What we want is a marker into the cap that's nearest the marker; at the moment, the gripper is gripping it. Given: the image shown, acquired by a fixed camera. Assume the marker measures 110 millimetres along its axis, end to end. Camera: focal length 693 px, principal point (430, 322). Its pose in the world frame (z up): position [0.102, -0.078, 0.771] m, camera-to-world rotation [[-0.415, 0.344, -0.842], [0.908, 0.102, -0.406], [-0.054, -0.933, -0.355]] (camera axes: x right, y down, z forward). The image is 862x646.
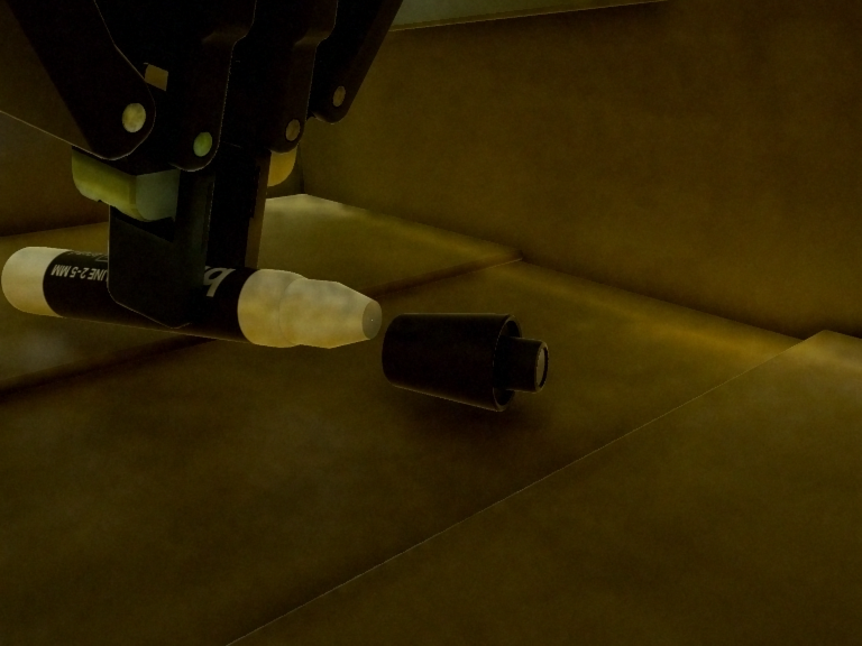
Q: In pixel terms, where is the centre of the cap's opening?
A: (400, 349)

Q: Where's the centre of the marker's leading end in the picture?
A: (372, 319)

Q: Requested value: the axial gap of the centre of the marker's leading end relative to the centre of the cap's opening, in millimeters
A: 6

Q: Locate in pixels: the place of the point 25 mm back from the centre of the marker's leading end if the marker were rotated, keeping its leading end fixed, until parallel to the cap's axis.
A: (274, 309)

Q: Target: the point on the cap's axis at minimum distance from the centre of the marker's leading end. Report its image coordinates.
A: (374, 346)

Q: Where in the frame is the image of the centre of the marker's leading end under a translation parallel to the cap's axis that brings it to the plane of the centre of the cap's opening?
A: (398, 322)

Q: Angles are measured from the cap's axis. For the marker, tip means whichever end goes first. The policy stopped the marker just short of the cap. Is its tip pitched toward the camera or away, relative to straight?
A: Its tip is pitched toward the camera.

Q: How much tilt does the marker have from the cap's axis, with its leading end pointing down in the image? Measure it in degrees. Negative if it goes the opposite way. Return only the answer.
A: 1

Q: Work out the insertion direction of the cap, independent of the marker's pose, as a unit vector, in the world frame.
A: [0.00, 1.00, 0.01]

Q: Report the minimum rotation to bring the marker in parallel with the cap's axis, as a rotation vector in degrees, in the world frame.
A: [0, 0, 2]

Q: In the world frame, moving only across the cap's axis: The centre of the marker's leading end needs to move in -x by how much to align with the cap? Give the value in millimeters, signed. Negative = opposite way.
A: 0

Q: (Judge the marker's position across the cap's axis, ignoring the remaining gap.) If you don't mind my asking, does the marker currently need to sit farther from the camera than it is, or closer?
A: farther

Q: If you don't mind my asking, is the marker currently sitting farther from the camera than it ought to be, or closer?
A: closer

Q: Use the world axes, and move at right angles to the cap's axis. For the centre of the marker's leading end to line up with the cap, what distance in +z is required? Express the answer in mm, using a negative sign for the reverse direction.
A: -6

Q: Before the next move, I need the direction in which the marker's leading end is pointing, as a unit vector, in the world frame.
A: [0.03, 1.00, 0.01]
